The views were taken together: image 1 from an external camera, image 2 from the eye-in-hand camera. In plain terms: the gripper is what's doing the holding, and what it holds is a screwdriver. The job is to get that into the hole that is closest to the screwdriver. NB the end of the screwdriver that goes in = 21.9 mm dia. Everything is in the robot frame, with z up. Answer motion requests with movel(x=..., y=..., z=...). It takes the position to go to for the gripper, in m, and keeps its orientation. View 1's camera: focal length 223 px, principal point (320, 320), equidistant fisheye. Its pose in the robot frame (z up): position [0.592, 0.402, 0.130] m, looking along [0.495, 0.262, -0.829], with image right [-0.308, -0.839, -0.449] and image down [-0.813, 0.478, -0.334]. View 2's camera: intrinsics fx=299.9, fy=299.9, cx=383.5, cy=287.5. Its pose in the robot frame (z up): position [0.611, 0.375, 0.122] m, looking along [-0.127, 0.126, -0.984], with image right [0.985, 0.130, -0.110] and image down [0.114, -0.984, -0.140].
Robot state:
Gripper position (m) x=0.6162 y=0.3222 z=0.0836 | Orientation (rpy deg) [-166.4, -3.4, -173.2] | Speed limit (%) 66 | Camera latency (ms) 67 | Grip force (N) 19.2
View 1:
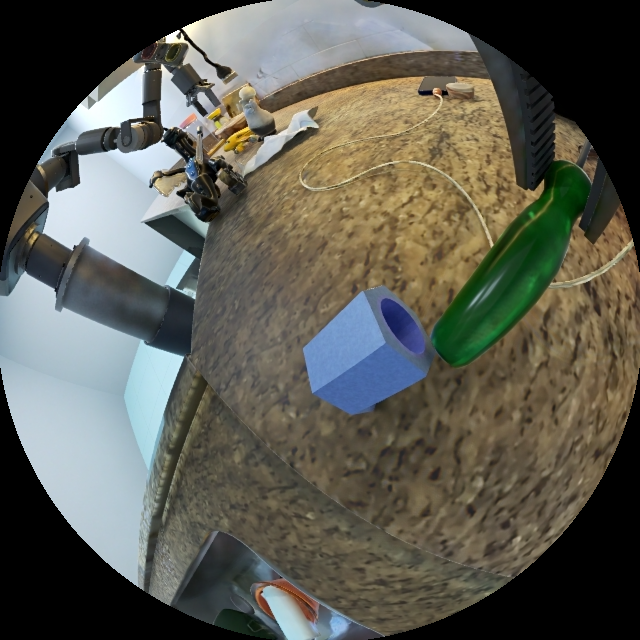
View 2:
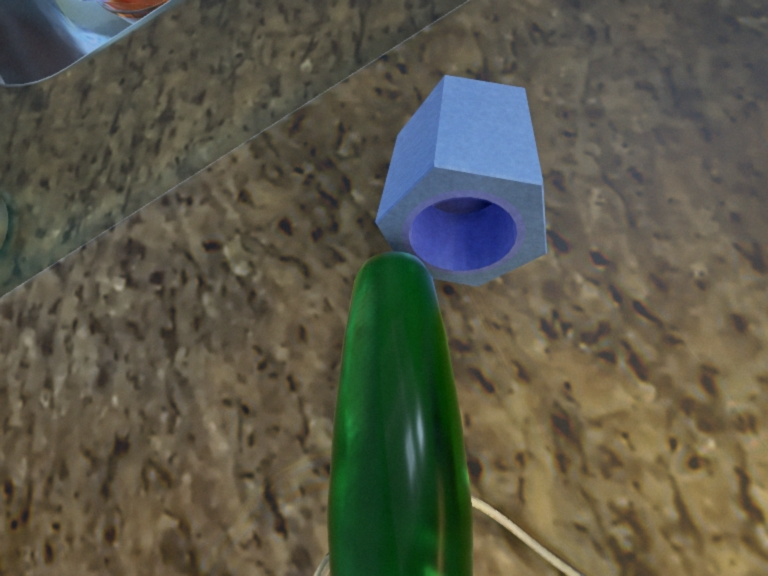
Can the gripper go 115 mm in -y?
movel(x=0.6162, y=0.2072, z=0.0836)
